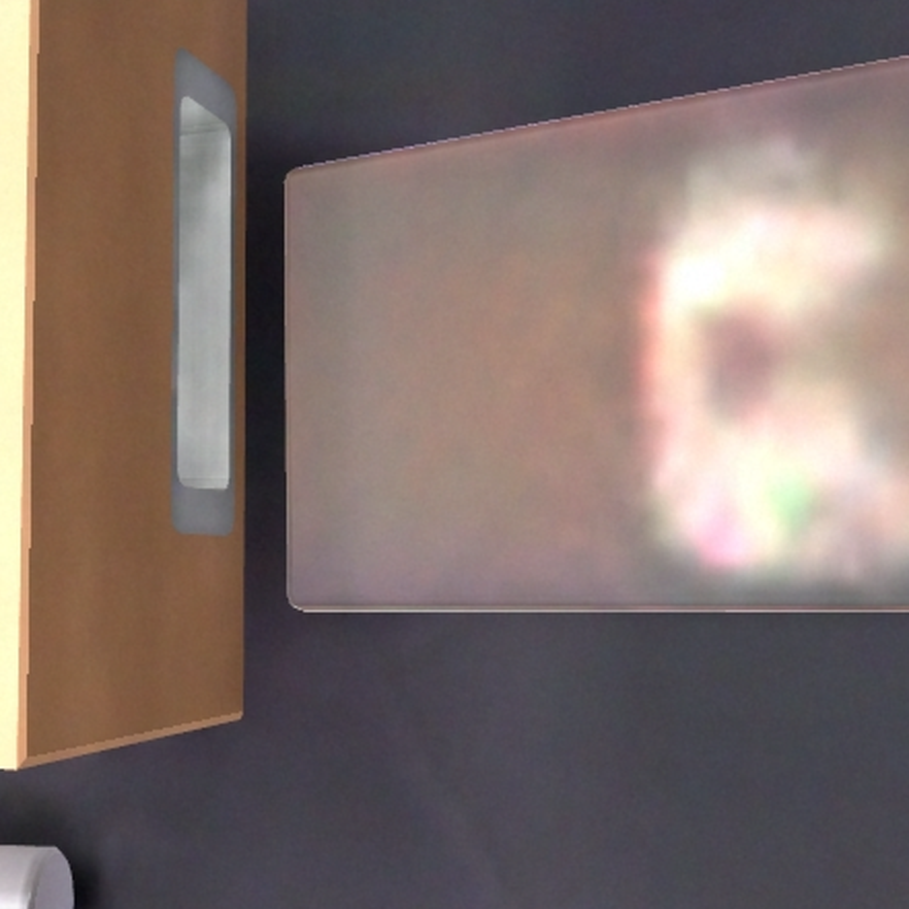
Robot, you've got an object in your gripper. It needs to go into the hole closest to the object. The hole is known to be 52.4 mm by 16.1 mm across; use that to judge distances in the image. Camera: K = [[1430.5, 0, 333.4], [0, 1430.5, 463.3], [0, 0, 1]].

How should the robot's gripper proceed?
Tilt the object's back end 2° down in the image and 10° away from the camera, pivoting on its leading end. Shift the object 12.9 mm up in the image and 19.3 mm away from the camera. Then slide it straight in.
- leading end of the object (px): (312, 392)
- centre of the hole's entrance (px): (205, 297)
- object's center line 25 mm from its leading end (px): (505, 376)
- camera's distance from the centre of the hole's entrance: 19.7 cm
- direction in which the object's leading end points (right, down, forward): [-0.86, 0.05, 0.51]
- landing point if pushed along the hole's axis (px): (147, 400)
